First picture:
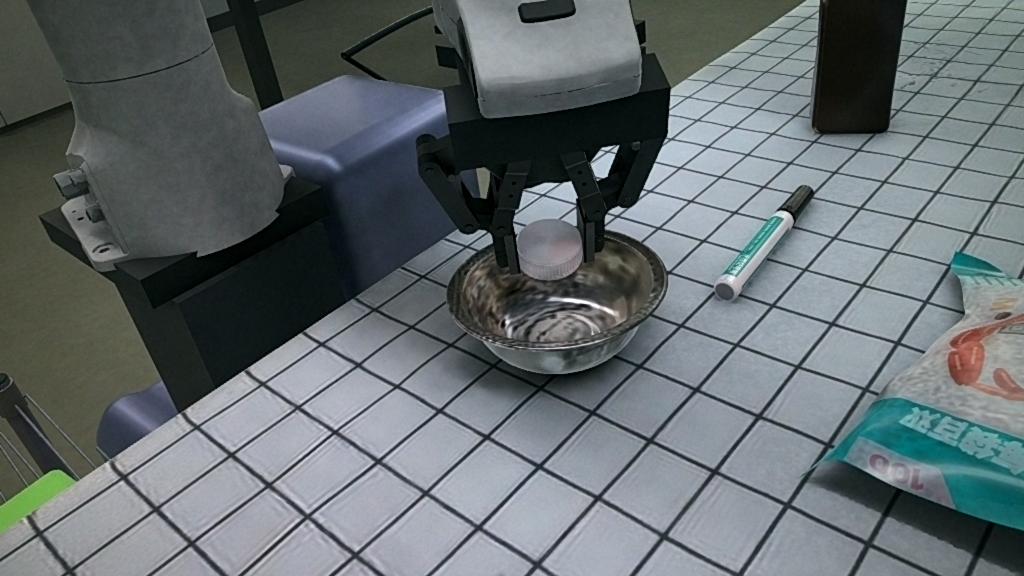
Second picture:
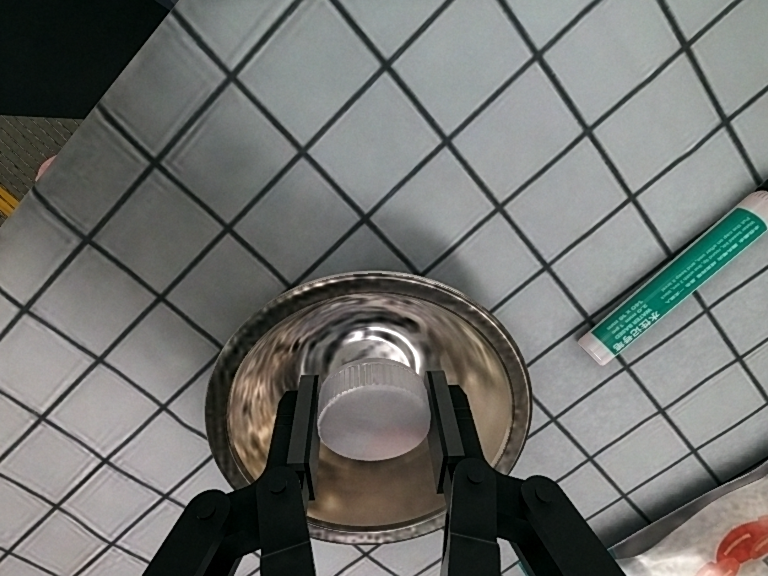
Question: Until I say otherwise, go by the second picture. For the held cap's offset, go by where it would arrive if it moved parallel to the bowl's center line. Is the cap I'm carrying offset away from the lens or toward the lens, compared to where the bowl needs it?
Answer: It's offset toward the lens.
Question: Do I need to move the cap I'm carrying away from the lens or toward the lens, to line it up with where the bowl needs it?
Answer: I need to move it away from the lens.
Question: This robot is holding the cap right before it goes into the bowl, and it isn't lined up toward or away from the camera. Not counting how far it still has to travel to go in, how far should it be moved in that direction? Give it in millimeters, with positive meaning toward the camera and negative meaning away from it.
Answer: -18 mm
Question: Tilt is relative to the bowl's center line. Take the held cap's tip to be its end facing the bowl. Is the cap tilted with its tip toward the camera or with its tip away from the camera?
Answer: It's tilted 13° with its tip toward the camera.
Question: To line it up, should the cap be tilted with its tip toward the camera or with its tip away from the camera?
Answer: Tilt it 13° with its tip away from the camera.
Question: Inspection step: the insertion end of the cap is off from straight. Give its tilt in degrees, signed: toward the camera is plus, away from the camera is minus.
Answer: 13°
